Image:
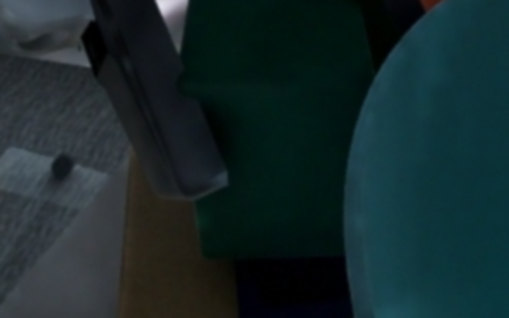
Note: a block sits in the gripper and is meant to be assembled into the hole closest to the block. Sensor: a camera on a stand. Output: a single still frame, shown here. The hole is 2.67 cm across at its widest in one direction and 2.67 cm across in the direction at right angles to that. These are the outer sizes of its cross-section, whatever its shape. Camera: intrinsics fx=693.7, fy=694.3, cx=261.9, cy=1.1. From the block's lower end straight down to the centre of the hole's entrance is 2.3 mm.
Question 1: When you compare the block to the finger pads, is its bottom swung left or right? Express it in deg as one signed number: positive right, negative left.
-2
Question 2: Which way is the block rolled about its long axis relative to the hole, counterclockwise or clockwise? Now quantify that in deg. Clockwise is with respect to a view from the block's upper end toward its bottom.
clockwise, 6°
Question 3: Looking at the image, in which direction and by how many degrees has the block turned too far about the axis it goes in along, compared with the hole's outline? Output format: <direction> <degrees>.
clockwise 6
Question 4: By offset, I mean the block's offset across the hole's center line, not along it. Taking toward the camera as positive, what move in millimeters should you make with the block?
5 mm
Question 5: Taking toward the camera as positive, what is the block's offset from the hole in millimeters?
-5 mm
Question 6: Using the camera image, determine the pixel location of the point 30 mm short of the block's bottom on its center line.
(274, 55)
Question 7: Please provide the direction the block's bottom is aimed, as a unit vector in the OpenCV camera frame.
[0.05, 0.84, 0.54]
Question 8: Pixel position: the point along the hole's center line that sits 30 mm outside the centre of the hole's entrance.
(330, 85)
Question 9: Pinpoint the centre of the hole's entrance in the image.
(331, 225)
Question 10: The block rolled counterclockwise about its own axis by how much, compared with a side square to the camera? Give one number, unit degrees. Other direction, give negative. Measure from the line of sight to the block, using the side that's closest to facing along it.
-1
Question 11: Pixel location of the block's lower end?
(282, 195)
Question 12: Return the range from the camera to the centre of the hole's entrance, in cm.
12.2 cm
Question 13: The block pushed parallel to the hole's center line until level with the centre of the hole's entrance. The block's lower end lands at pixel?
(282, 204)
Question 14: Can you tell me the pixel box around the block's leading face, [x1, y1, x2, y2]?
[200, 138, 368, 263]
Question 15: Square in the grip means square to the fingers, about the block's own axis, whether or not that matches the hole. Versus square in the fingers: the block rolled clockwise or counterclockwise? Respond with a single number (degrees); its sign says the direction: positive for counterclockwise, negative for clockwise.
-27
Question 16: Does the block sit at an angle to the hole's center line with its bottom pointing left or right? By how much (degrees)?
left, 1°
